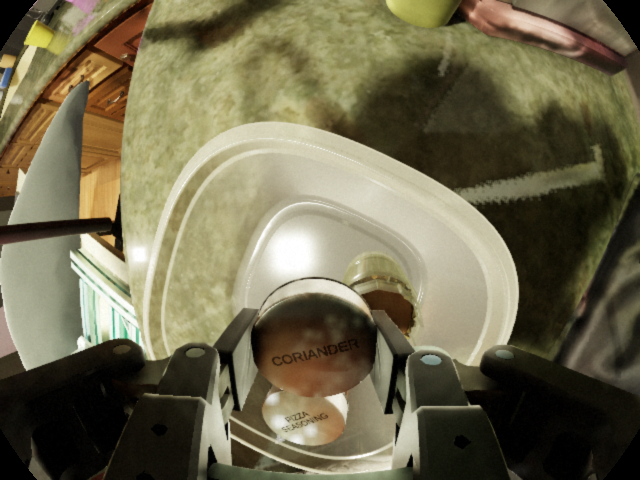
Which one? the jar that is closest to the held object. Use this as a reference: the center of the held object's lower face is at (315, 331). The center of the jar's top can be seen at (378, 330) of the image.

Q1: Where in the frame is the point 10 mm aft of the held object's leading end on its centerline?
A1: (315, 345)
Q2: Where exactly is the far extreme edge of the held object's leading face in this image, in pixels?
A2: (309, 375)
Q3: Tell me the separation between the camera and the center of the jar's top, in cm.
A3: 10.6 cm
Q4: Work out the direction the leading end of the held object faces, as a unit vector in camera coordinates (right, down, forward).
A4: [-0.01, -0.17, 0.99]
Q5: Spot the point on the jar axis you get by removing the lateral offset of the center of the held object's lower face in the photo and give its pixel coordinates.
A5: (379, 340)
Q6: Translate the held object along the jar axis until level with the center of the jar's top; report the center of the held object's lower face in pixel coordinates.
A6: (319, 322)
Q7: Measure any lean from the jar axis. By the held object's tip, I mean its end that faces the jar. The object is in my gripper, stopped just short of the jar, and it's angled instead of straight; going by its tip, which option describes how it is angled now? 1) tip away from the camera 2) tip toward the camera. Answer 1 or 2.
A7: 2
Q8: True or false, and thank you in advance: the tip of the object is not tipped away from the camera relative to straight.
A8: True
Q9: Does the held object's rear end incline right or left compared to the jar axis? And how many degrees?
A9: 11.1 degrees right
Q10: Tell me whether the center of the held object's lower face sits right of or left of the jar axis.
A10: left
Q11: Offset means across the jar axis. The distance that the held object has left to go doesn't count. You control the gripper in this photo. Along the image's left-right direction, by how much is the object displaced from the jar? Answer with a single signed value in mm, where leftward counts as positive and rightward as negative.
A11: +24.3 mm
